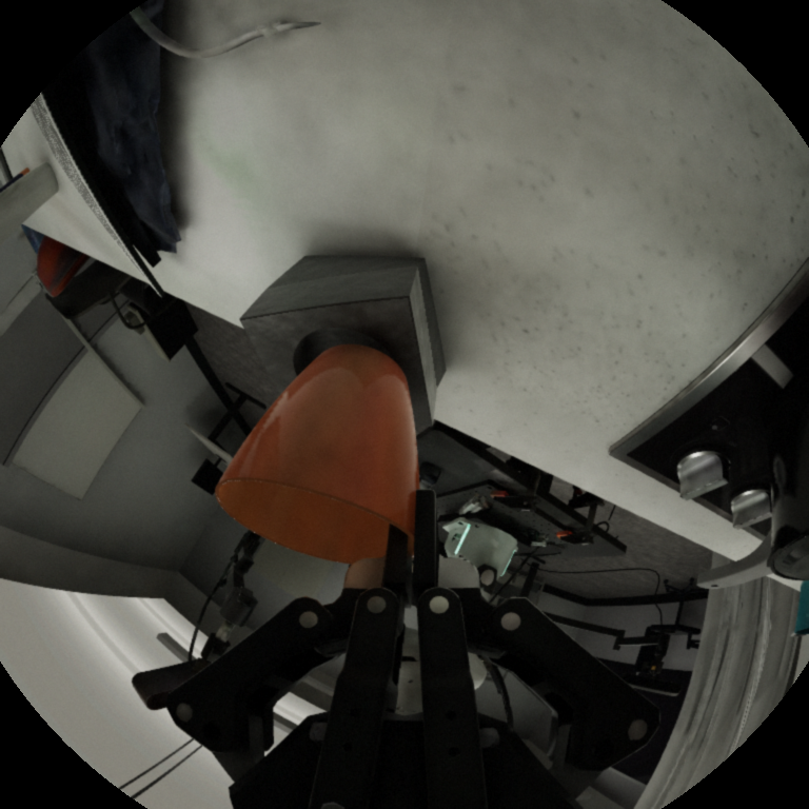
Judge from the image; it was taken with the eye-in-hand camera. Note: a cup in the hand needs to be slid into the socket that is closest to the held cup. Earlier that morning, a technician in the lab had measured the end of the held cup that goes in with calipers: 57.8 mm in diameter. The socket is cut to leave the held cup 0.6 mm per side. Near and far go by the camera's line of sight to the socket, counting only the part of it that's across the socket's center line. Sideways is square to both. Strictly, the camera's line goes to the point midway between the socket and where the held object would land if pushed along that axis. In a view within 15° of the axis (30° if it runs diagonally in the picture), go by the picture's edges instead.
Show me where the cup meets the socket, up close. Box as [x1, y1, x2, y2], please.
[200, 210, 560, 570]
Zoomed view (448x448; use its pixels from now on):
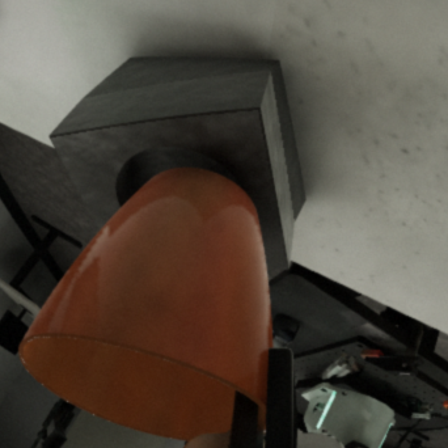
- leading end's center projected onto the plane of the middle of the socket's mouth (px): (202, 203)
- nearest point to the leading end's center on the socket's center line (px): (176, 215)

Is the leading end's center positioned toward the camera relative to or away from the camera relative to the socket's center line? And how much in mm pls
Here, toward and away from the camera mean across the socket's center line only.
toward, 5.5 mm
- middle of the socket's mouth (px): (180, 204)
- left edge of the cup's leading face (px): (141, 193)
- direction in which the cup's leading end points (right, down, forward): [0.14, -0.73, 0.67]
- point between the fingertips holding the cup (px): (267, 368)
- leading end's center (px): (198, 214)
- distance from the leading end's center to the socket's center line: 10.0 mm
